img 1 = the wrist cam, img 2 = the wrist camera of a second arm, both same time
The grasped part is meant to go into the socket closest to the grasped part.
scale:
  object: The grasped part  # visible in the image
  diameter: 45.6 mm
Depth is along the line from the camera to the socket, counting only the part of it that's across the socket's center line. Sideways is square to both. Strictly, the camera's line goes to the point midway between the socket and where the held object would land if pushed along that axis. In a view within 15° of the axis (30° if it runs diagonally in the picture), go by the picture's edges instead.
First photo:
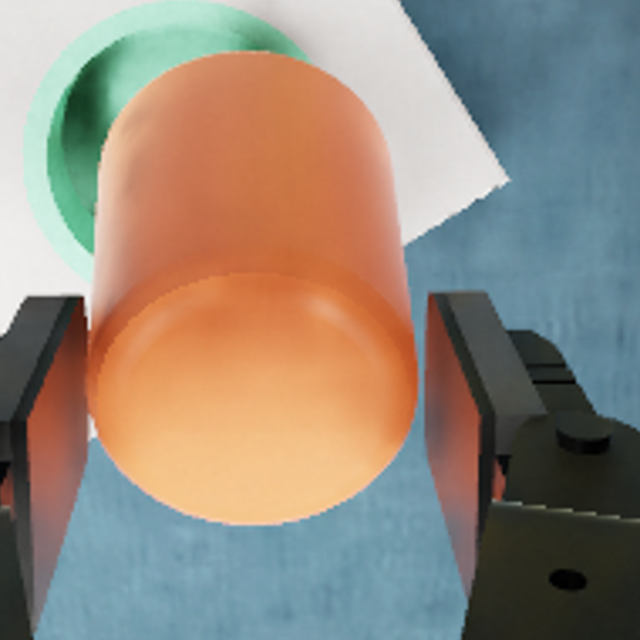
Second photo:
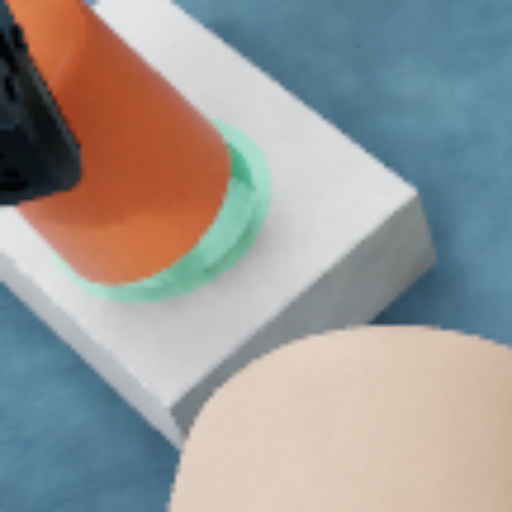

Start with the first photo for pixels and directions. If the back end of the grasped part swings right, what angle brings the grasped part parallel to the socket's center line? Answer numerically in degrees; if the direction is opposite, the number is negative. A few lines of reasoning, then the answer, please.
Leading end at [246, 183]
50 mm back along its center line: [242, 390]
If it were straight, that would be at [244, 291]
The difference has a component of 2.4 px left
At about 8.47 px/mm, that's 2.4 / 8.47 = 0.3 mm
Its back end leans asin(0.3 / 50) = 0° that way
=> 0
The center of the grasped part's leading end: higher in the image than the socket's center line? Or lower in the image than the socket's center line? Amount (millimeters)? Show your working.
Leading end at [246, 183], socket at [184, 160]
Gap along the axis ≈ 17.1 mm
Pushed straight in, it lands at [247, 158]
Its miss has a component of 1.2 px up in the image
Scale that way ≈ 5.77 px/mm
Offset = 1.2 / 5.77 = 0.2 mm
=> Higher, 0.2 mm
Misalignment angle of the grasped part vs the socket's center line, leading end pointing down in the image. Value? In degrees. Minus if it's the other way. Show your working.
Leading end at [246, 183]
50 mm back along its center line: [242, 390]
If it were straight, that would be at [244, 291]
The difference has a component of 103.5 px down in the image
At about 8.05 px/mm, that's 103.5 / 8.05 = 12.9 mm
Its back end leans asin(12.9 / 50) = 15° that way, so its leading end points up in the image
=> -15
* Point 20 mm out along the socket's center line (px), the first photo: [177, 190]
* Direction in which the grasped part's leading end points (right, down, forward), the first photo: [-0.03, -0.41, 0.91]
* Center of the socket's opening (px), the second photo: [158, 205]
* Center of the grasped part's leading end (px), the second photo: [143, 197]
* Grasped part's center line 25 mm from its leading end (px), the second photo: [82, 136]
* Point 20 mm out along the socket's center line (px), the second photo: [134, 153]
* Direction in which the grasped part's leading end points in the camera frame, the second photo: [0.41, 0.48, 0.77]
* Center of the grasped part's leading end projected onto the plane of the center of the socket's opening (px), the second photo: [164, 241]
